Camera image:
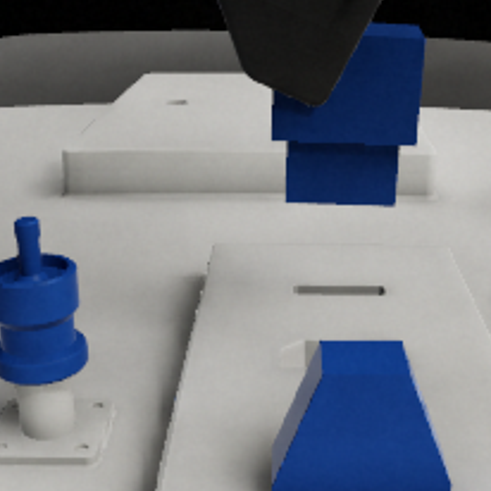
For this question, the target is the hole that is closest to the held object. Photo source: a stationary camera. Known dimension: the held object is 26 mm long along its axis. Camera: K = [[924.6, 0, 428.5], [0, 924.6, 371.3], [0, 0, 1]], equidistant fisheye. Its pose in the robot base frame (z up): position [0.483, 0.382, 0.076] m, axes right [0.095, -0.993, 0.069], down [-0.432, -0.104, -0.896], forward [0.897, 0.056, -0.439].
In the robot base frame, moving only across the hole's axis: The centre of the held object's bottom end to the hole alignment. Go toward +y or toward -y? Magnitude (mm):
2.4 mm -y

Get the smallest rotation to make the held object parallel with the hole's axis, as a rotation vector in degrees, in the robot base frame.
[-1, 4, 0]

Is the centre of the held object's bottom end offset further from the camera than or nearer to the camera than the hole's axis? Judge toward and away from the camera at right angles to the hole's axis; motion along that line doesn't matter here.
Further

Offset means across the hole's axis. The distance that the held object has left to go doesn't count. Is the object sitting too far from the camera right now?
Yes

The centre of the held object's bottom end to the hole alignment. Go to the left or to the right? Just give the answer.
Right

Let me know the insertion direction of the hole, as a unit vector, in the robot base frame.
[0.00, 0.00, -1.00]

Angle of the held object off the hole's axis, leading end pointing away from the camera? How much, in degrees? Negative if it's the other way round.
+4

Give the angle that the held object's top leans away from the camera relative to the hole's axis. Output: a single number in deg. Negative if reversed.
-4
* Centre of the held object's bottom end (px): (339, 195)
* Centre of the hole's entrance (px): (341, 352)
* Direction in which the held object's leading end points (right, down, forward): [-0.09, 0.86, 0.50]
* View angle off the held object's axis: 70°
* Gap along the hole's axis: 23.1 mm
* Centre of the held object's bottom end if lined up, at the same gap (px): (346, 209)
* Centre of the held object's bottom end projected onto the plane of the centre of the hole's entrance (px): (335, 332)
